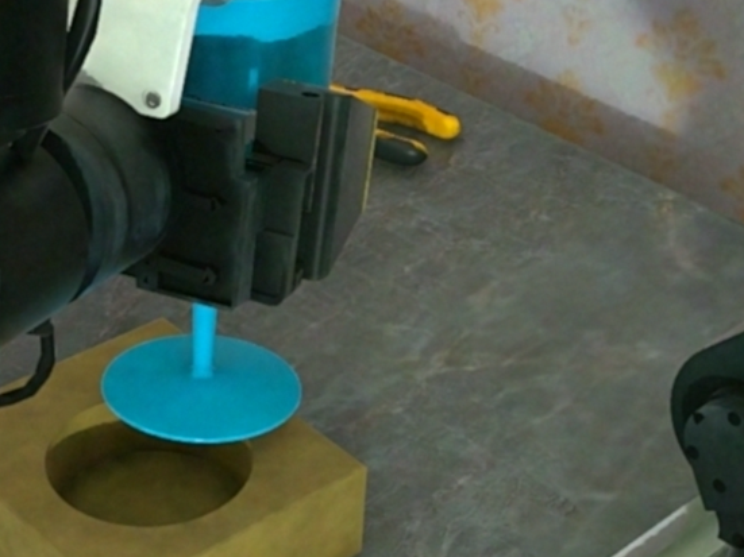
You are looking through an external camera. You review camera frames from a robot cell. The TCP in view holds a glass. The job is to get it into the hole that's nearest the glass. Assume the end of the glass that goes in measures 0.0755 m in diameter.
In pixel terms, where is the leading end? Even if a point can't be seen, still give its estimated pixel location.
x=201, y=387
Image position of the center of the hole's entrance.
x=149, y=458
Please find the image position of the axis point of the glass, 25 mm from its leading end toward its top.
x=204, y=330
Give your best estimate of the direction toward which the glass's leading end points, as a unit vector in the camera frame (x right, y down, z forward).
[-0.06, 0.84, 0.54]
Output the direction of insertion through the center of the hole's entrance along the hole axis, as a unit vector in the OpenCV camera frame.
[-0.01, 0.79, 0.61]
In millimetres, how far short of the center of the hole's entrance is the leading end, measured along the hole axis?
18.2 mm
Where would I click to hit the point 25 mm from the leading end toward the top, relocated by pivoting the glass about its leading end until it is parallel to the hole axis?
x=201, y=333
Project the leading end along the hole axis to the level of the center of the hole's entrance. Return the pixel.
x=201, y=425
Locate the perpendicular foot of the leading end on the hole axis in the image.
x=148, y=419
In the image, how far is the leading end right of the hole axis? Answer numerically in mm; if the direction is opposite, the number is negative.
+20.2
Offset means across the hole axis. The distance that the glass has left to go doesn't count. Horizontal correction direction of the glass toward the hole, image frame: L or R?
L
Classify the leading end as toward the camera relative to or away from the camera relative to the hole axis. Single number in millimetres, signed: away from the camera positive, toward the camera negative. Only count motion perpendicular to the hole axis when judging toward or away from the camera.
+19.1
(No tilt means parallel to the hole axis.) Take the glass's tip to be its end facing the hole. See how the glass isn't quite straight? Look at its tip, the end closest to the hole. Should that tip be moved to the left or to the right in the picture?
Right
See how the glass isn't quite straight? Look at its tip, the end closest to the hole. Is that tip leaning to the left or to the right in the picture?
Left
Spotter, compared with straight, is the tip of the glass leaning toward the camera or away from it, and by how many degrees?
Toward the camera, 5°
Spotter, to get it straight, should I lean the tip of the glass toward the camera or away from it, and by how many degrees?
Away from the camera, 5°
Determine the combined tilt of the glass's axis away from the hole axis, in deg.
5°
